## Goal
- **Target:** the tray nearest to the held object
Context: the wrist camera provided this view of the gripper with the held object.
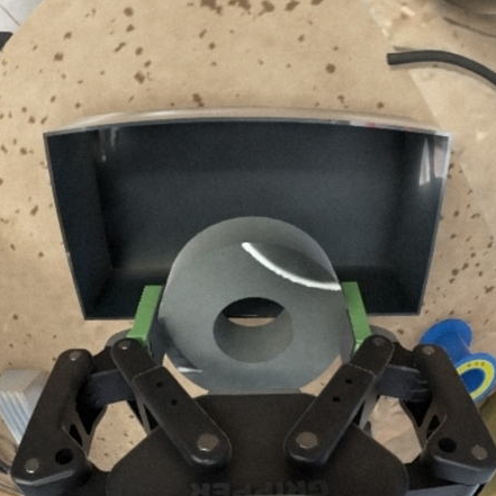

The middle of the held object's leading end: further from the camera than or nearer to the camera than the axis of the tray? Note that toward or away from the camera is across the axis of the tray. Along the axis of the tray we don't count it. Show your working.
Leading end at (252, 296), tray at (250, 227)
Gap along the axis ≈ 5.2 mm
Pushed straight in, it lands at (251, 291)
Its miss has a component of 64.2 px further from the camera
Scale that way ≈ 1.94 px/mm
Offset = 64.2 / 1.94 = 33.1 mm
Final answer: further
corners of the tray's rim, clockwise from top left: (47, 135), (452, 135), (416, 313), (83, 318)
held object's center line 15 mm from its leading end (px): (252, 314)
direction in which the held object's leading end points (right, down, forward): [-0.09, -0.55, 0.83]
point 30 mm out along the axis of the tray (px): (251, 255)
